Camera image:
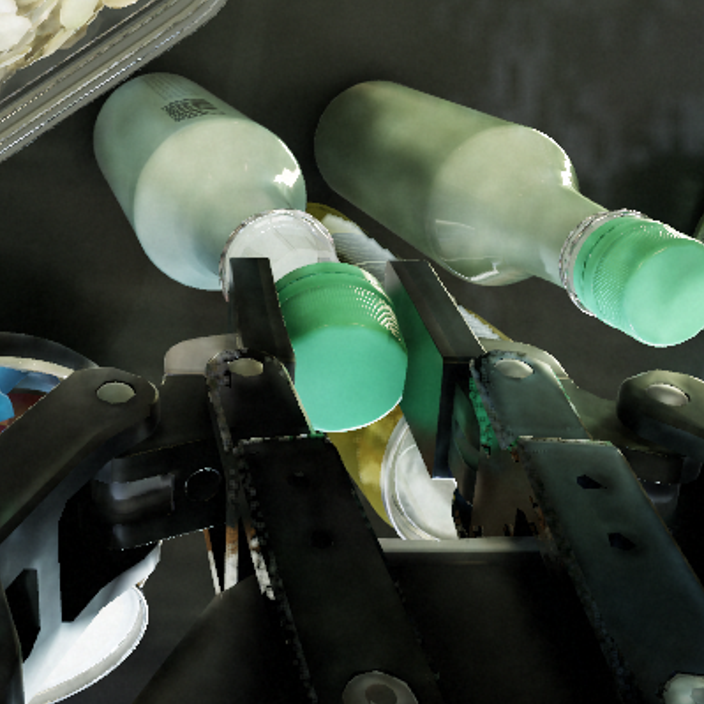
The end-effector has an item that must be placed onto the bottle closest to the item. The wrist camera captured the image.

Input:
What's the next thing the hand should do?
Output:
Swing the item's rear end 11° right and 14° up in the image, pivoting on its leading end. Then push it straight on.
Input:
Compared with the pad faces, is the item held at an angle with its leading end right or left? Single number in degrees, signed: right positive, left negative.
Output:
0
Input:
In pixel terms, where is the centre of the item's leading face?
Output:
[323, 315]
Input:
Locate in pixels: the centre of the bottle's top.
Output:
[304, 296]
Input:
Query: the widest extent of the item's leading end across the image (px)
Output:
133 px
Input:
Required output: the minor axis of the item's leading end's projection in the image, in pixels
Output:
105 px
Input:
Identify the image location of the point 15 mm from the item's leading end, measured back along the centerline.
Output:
[336, 368]
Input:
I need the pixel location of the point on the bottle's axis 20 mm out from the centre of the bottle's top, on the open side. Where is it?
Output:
[342, 337]
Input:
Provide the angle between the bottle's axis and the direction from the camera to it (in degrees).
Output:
29°
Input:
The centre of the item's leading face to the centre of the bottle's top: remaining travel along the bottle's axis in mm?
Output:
10.5 mm
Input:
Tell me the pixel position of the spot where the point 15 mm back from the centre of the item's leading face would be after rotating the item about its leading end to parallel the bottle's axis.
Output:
[354, 349]
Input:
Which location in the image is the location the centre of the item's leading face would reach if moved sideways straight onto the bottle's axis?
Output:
[323, 316]
